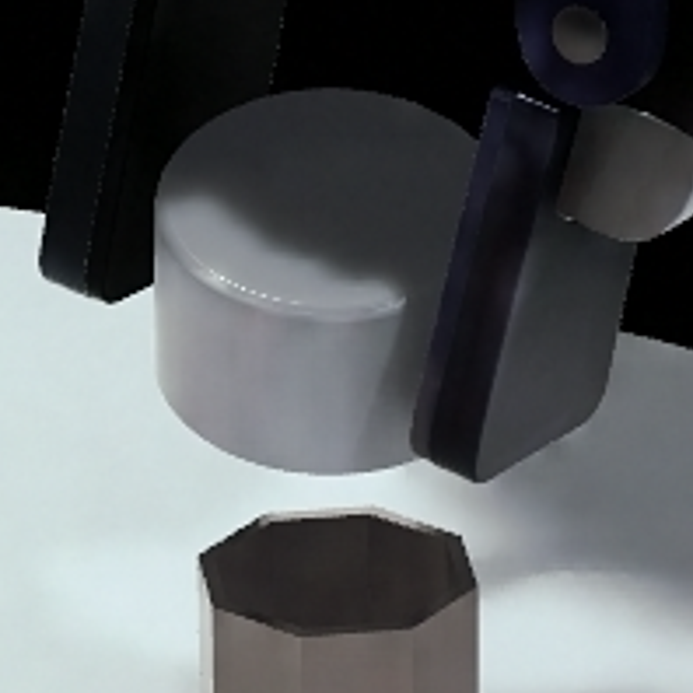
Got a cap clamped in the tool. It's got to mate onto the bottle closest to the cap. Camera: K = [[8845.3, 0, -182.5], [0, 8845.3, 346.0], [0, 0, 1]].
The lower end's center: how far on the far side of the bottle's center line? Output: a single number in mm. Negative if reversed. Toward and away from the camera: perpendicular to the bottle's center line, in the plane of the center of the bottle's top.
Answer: 0.5
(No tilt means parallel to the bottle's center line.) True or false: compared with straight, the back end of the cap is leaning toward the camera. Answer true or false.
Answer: true
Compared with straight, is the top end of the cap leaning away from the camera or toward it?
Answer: Toward
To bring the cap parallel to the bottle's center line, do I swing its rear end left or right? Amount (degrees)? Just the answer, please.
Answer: 1 deg left
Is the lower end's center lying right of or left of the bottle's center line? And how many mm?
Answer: 0.2 mm left
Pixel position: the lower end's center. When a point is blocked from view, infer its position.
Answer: [329, 355]
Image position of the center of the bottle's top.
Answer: [336, 569]
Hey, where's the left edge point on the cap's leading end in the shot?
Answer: [153, 356]
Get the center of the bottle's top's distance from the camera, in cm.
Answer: 76.7 cm
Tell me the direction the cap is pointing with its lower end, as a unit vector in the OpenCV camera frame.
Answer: [0.03, 0.74, 0.67]
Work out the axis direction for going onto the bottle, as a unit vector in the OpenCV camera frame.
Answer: [0.04, 0.89, 0.45]
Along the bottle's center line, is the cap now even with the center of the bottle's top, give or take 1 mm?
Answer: No
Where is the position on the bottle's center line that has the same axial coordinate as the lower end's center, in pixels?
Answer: [332, 357]
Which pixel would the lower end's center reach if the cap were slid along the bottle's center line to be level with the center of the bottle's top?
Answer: [334, 567]
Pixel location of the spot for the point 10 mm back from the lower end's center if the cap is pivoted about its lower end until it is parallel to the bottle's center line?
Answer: [327, 250]
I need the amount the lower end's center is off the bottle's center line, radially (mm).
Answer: 0.5
